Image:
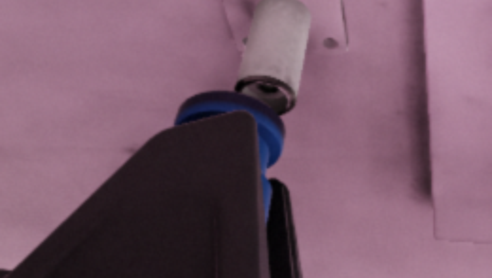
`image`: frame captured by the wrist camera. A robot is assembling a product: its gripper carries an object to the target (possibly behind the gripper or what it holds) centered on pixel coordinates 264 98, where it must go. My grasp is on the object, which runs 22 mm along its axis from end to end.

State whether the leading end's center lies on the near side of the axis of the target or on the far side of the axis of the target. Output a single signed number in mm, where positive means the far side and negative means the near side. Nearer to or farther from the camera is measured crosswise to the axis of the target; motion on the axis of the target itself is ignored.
2.0
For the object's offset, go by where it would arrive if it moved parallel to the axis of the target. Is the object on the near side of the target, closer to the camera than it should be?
No
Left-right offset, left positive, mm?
3.5 mm
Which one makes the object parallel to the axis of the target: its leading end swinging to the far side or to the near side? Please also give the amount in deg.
Near side, 1°
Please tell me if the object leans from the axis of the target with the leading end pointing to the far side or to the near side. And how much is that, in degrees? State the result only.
Far side, 1°
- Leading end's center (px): (231, 122)
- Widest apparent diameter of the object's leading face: 110 px
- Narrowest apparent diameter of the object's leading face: 64 px
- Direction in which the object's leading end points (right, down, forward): [0.14, -0.68, 0.72]
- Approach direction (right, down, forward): [0.17, -0.69, 0.70]
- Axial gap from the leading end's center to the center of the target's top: 3.5 mm
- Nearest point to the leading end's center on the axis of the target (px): (259, 120)
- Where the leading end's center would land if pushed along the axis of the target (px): (237, 101)
